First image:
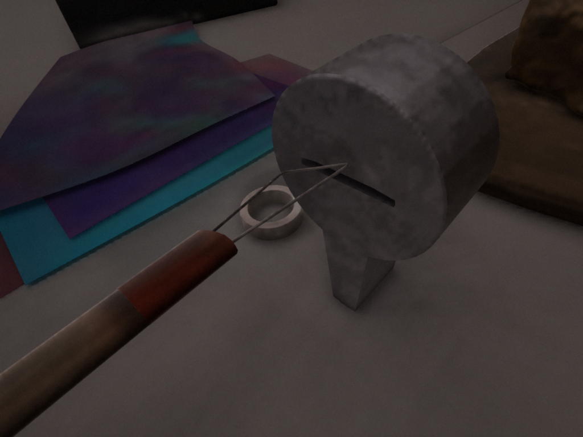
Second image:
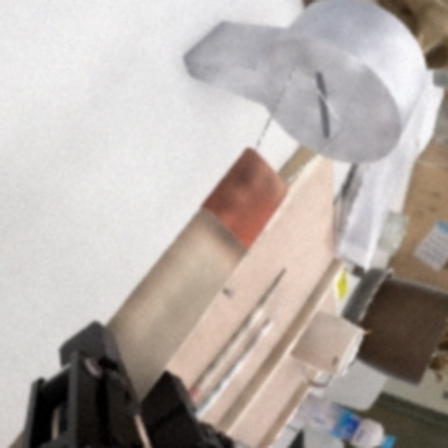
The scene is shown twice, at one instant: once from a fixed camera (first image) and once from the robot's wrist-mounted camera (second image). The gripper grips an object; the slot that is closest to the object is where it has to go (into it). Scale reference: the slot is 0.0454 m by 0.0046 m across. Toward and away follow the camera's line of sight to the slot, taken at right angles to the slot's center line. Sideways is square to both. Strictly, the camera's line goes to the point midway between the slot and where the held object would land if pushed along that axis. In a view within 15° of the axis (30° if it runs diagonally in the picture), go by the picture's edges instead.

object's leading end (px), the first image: (313, 167)
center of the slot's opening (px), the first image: (344, 179)
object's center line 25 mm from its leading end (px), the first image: (269, 202)
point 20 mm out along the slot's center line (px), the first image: (310, 207)
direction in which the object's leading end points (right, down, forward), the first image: [0.67, -0.57, 0.47]
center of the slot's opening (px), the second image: (323, 107)
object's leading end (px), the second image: (322, 95)
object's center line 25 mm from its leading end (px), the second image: (296, 131)
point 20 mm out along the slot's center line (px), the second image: (304, 134)
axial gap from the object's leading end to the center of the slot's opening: 3.8 mm
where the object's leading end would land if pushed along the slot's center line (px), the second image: (326, 90)
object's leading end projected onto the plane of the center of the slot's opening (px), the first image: (319, 163)
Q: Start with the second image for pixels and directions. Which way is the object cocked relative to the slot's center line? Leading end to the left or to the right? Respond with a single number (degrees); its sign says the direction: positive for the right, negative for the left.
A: 0
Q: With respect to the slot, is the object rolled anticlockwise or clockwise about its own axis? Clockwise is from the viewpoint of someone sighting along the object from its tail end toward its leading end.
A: anticlockwise
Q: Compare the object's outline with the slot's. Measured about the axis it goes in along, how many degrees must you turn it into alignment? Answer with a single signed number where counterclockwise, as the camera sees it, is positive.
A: -29 degrees
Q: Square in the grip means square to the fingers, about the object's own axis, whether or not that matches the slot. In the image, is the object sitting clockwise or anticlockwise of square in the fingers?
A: anticlockwise
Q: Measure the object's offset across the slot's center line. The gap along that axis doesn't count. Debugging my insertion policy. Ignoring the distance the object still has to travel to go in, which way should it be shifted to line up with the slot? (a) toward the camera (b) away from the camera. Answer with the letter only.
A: b
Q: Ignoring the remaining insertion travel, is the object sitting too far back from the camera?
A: No.
